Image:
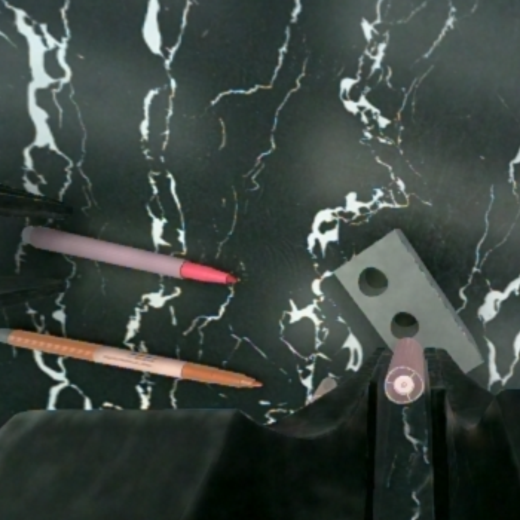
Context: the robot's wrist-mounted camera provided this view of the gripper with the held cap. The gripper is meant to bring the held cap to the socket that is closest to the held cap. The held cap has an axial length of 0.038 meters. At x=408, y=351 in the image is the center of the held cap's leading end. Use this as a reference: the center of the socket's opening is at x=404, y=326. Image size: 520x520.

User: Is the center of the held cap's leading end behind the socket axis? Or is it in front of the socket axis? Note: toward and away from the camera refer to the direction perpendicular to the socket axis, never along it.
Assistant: behind
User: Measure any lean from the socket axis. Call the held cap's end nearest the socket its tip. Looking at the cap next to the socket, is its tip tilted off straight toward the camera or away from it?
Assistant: Its tip is tilted off away from the camera.
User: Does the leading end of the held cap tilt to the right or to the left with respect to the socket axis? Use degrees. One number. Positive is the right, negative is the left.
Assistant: 0.5
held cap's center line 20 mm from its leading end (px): x=406, y=366
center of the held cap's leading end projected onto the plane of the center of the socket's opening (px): x=410, y=331
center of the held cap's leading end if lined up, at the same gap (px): x=400, y=344
